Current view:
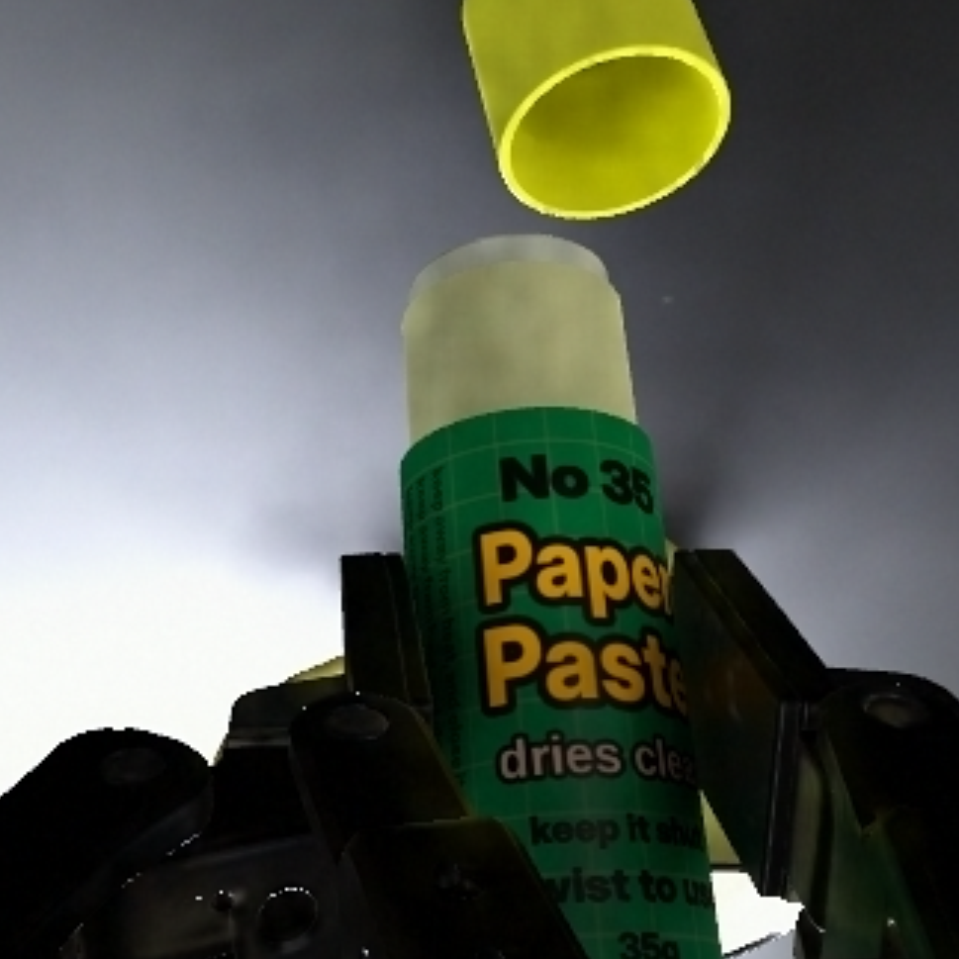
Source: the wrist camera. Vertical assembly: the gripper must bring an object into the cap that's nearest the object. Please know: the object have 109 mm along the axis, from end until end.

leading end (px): (507, 285)
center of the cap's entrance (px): (614, 137)
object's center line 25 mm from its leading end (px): (524, 466)
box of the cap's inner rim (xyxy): [509, 56, 721, 210]
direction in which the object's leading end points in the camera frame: [-0.03, -0.91, 0.42]
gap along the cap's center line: 18.7 mm
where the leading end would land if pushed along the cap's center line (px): (479, 177)

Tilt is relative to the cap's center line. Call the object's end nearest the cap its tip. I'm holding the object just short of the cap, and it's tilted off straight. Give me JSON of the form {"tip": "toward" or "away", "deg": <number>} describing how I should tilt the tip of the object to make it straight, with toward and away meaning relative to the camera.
{"tip": "away", "deg": 6}

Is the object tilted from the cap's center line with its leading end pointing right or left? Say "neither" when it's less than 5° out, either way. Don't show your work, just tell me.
right

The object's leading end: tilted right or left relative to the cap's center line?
right
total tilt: 10°
